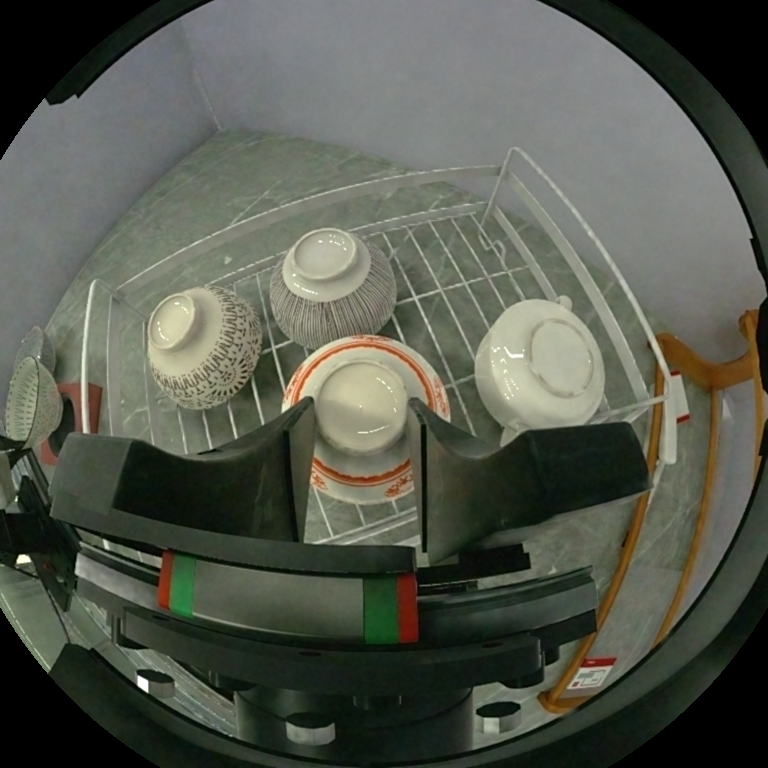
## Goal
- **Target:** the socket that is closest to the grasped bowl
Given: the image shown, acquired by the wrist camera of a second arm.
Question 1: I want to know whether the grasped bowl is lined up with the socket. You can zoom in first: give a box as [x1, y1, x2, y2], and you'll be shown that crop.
[10, 360, 150, 500]
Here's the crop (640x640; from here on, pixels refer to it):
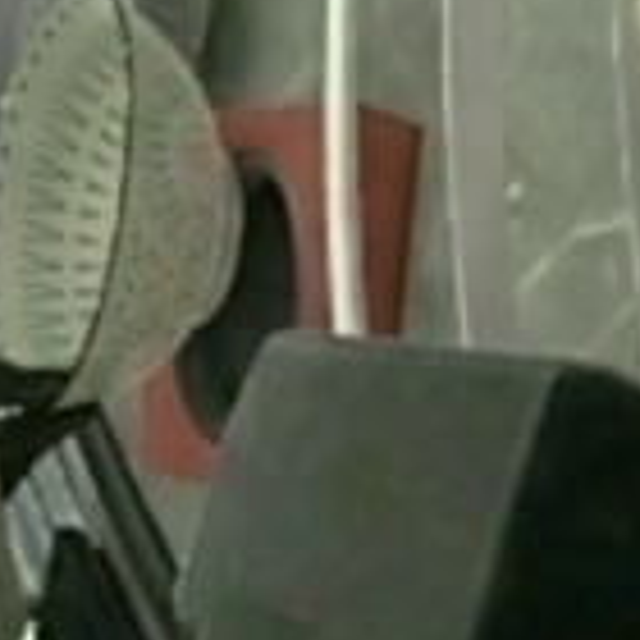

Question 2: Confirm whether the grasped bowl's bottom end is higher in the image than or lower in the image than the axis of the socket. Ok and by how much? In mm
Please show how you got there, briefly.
Leading end at [201, 235], socket at [231, 296]
Gap along the axis ≈ 7.0 mm
Pushed straight in, it lands at [218, 239]
Its miss has a component of 51.8 px up in the image
Scale that way ≈ 3.38 px/mm
Offset = 51.8 / 3.38 = 15.3 mm
Answer: Higher, 15.3 mm

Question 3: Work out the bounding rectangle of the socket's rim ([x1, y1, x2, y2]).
[174, 160, 296, 433]

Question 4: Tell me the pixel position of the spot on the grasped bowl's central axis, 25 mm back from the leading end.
[140, 218]

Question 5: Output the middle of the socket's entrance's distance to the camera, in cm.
49.1 cm

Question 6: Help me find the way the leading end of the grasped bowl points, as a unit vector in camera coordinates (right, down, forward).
[-0.02, 0.24, 0.97]

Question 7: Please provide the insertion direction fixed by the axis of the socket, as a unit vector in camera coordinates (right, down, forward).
[-0.02, 0.25, 0.97]

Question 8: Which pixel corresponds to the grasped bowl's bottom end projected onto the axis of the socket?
[213, 292]
